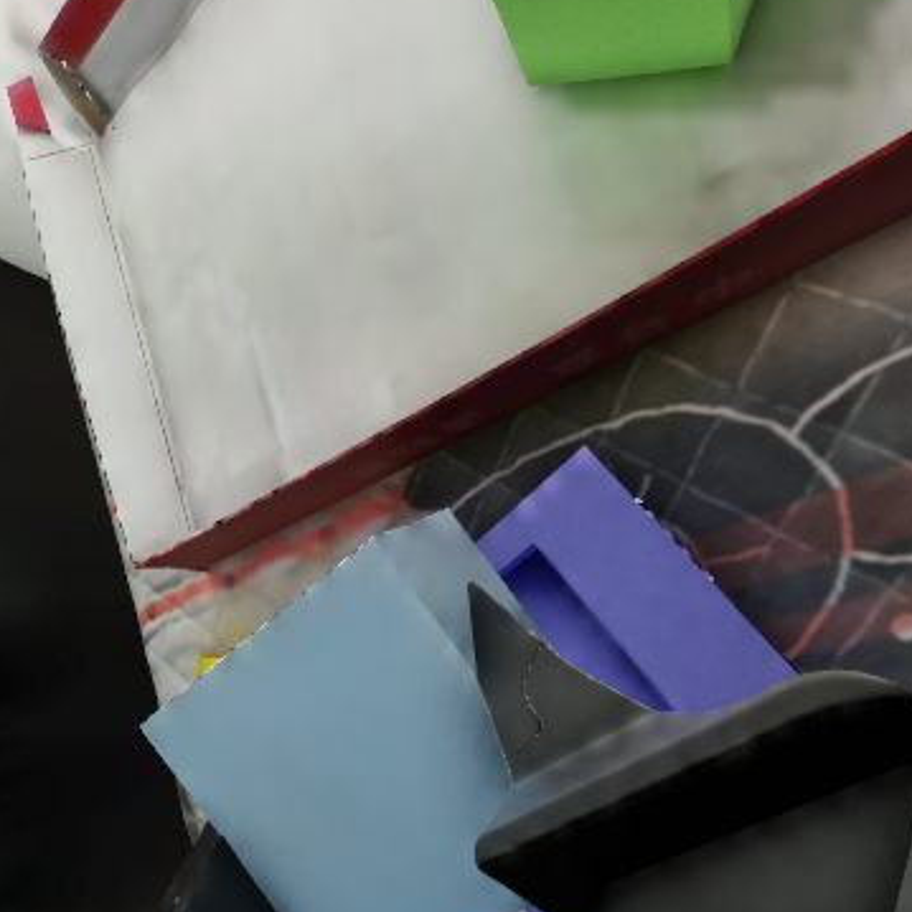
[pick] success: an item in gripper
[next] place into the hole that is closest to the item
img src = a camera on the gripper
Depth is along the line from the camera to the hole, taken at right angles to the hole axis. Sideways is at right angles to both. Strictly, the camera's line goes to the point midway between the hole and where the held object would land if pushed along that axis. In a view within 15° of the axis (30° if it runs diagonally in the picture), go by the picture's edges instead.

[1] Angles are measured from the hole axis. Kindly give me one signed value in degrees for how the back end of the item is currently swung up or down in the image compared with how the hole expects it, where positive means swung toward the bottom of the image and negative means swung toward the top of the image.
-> +14°
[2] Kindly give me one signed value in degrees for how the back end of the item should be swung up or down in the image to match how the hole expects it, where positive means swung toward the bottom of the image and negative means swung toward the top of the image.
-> -14°
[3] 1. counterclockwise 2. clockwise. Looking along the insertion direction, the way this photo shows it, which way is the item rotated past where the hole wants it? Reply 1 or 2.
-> 2
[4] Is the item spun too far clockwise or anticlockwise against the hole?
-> clockwise
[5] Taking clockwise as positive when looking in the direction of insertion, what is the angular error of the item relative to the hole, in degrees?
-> 5°
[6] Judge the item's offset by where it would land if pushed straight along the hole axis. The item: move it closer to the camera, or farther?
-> Closer
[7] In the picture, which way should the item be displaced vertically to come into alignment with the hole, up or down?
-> Down
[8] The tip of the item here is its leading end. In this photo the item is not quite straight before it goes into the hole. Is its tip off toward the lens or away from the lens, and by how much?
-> Away from the lens, 7°
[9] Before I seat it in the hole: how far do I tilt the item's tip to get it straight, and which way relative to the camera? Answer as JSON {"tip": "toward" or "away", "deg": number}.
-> {"tip": "toward", "deg": 7}
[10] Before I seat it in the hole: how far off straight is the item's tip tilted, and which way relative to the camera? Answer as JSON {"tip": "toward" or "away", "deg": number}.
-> {"tip": "away", "deg": 7}
